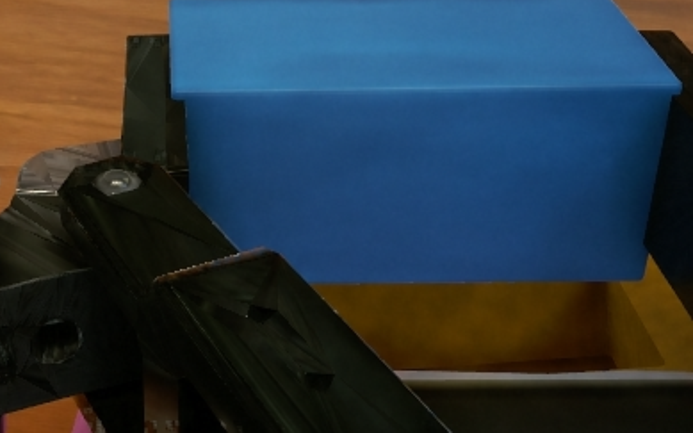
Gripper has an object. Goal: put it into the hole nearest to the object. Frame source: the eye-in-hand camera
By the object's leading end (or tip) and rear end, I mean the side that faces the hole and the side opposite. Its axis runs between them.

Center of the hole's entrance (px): x=409, y=324
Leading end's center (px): x=388, y=222
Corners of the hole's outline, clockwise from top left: x=203, y=291, x=605, y=258, x=667, y=365, x=189, y=399
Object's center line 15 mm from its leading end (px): x=396, y=127
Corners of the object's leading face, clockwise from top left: x=170, y=170, x=575, y=166, x=645, y=284, x=173, y=288
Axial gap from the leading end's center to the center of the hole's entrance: 21.0 mm
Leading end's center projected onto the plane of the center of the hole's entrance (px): x=402, y=358
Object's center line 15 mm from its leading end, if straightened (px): x=378, y=120

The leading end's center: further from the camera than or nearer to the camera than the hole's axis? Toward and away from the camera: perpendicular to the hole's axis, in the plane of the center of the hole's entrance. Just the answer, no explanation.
Nearer

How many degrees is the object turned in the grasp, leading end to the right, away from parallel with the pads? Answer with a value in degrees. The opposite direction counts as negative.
0

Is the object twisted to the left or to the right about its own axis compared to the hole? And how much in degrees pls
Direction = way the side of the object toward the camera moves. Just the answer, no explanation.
5 degrees right

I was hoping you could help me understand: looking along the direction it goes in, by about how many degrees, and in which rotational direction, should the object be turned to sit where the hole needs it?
5° clockwise

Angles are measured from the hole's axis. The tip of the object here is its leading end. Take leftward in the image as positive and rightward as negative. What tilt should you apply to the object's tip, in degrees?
-9°

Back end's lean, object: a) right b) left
a

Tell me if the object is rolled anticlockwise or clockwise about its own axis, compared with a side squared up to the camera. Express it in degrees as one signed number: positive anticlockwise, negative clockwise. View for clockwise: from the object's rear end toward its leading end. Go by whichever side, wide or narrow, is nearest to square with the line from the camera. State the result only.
12

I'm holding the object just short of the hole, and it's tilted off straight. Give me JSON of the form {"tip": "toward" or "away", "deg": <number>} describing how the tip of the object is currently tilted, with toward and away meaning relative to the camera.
{"tip": "away", "deg": 10}

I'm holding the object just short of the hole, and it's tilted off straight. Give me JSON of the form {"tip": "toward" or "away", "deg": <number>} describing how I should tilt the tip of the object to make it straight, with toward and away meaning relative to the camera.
{"tip": "toward", "deg": 10}
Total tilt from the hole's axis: 13 degrees
